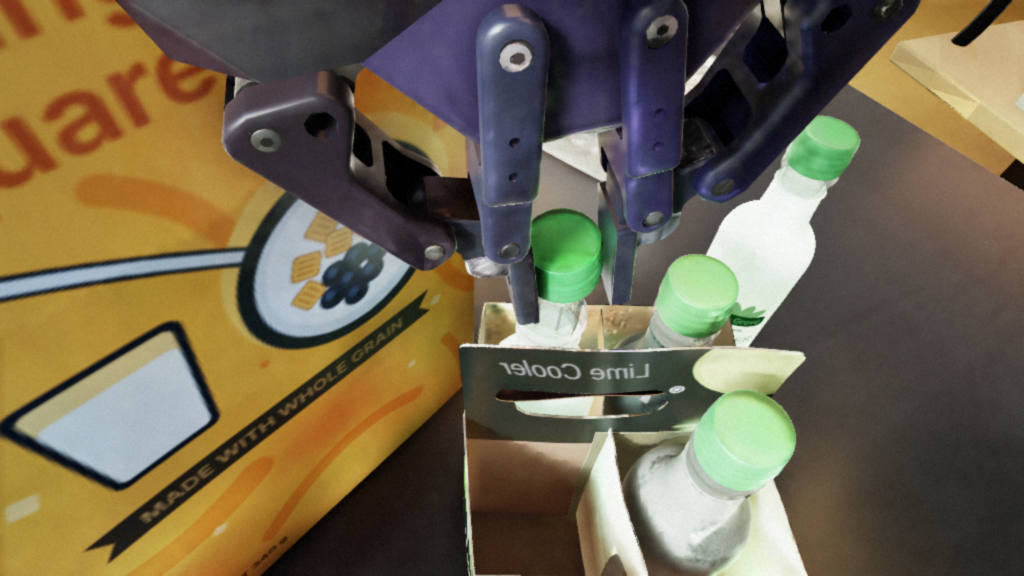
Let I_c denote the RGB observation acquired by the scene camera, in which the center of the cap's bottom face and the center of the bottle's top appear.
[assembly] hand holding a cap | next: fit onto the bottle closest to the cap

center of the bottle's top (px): (557, 284)
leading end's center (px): (562, 270)

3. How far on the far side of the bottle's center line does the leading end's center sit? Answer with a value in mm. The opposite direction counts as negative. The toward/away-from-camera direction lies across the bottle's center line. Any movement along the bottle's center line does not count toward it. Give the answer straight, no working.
0.0

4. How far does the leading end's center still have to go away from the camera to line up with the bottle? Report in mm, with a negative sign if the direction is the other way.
0.0
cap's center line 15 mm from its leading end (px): (561, 244)
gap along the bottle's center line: 7.4 mm
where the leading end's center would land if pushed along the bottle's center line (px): (559, 284)

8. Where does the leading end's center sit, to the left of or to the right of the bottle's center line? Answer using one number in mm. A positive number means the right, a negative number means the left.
0.6

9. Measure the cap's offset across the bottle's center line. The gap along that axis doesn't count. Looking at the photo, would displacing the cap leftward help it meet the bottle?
Yes

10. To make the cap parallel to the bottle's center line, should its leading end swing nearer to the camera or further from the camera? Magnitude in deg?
nearer, 8°

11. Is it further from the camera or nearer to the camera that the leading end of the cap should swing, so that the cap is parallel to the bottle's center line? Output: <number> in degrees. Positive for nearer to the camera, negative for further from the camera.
8

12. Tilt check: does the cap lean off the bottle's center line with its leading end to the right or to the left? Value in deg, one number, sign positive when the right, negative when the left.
7
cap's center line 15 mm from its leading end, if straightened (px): (568, 239)
